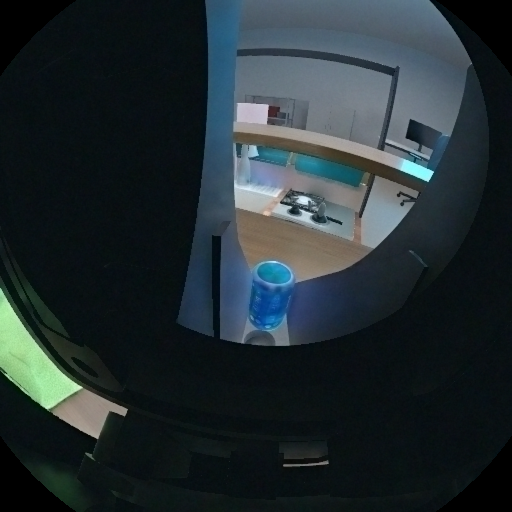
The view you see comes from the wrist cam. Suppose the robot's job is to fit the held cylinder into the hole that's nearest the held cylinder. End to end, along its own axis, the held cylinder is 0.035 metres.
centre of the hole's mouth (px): (259, 343)
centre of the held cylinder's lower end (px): (265, 317)
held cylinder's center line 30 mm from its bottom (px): (273, 280)
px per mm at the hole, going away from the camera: 1.2
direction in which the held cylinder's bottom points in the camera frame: [-0.11, 0.80, 0.59]
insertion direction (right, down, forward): [-0.07, 0.76, 0.65]
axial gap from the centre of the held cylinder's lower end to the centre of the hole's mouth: 34.4 mm
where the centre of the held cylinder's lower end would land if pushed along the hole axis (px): (260, 343)
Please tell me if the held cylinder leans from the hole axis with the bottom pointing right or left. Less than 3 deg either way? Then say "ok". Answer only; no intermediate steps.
ok
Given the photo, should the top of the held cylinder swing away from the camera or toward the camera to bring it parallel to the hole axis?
toward
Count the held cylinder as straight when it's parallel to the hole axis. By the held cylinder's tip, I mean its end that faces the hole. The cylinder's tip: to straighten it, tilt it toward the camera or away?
Away, by 4°.
